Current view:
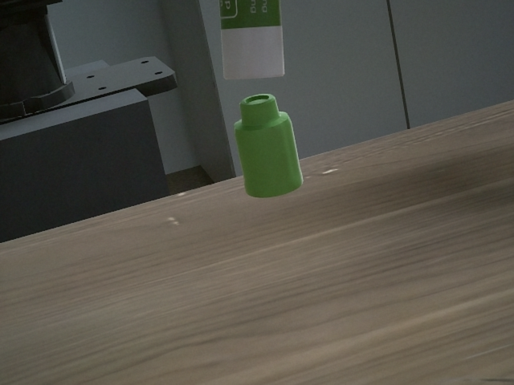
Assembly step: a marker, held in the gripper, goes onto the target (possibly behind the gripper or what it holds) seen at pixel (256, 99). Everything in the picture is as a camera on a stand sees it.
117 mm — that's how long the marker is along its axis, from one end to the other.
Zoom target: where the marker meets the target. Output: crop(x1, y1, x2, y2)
crop(180, 0, 330, 150)
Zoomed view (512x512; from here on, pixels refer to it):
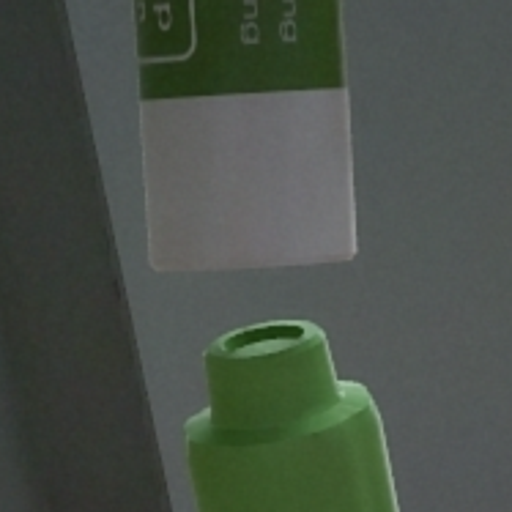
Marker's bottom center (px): (254, 265)
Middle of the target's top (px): (262, 338)
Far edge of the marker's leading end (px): (250, 262)
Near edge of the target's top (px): (266, 356)
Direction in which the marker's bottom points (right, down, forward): [0.06, 0.99, 0.11]
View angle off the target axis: 74°
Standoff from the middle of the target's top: 7.9 mm

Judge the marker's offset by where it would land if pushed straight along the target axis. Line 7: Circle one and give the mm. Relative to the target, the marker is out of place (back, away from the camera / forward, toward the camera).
Forward, toward the camera, 5.3 mm

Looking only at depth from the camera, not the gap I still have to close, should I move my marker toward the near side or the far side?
Toward the far side.

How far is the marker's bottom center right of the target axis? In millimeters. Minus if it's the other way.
+0.5

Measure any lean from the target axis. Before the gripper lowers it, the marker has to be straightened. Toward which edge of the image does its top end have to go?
Left

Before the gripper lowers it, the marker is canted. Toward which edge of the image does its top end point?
Right

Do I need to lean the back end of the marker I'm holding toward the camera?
Yes.

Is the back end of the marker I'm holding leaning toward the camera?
No.
